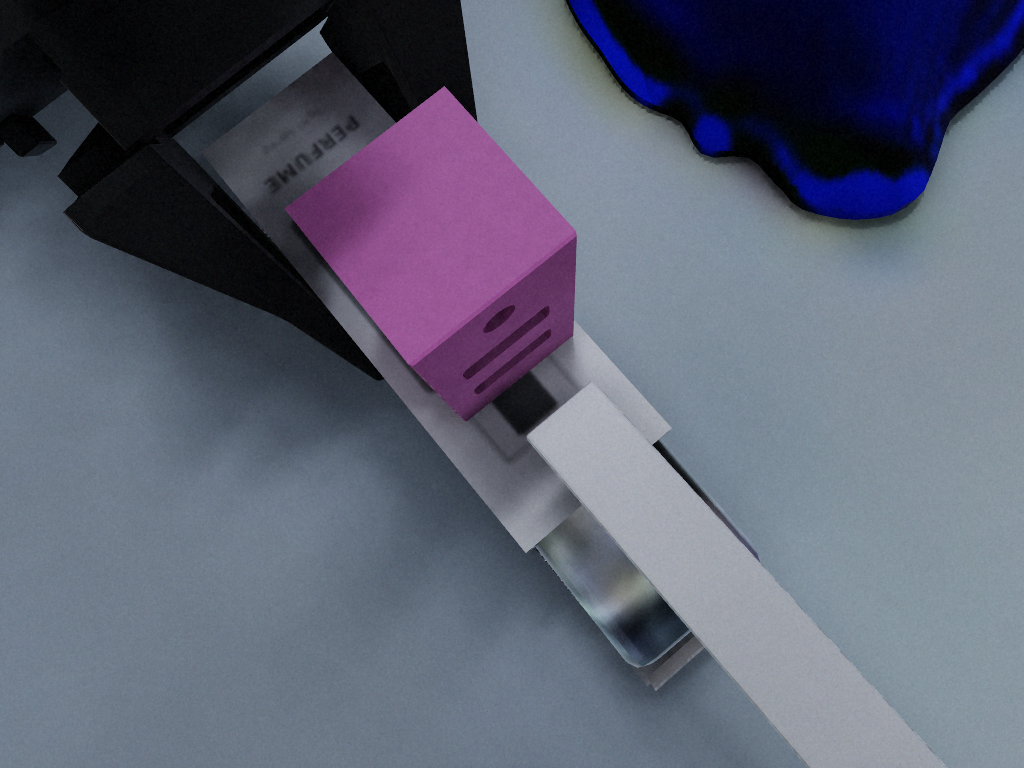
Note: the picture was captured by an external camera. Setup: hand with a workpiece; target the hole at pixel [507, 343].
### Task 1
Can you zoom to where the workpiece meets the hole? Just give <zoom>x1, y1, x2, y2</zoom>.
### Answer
<zoom>270, 208, 830, 768</zoom>
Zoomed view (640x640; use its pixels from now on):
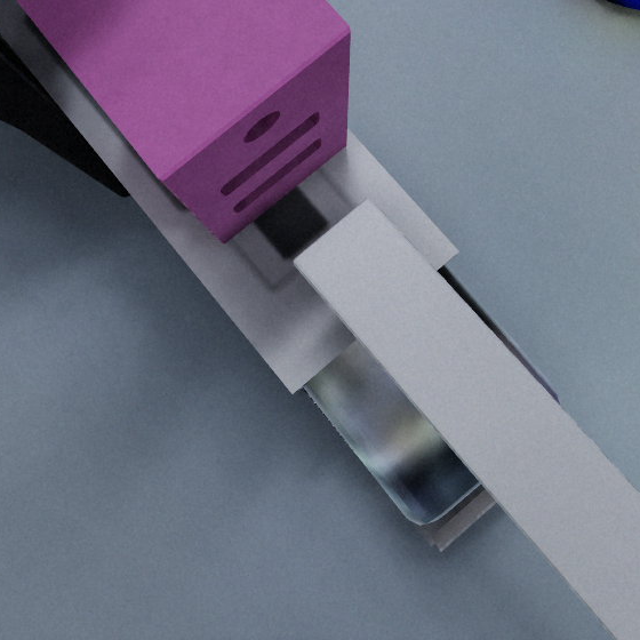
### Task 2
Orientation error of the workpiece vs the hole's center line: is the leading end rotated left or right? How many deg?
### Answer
left, 1 deg
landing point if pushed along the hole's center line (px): (274, 162)
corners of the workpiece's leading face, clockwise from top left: (291, 260), (368, 195), (368, 200), (292, 264)
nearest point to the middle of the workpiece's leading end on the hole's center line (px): (329, 224)
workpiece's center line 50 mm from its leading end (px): (560, 489)
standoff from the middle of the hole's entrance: 14.2 mm
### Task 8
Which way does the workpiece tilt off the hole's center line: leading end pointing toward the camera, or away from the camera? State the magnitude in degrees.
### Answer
away, 4 deg
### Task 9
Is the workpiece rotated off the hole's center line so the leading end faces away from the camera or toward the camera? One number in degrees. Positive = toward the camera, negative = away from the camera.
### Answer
-4
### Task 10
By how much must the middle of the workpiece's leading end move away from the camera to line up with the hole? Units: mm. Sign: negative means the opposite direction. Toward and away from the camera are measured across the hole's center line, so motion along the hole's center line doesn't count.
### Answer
-5.6
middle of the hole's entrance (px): (271, 154)
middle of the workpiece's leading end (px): (330, 229)
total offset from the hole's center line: 5.6 mm
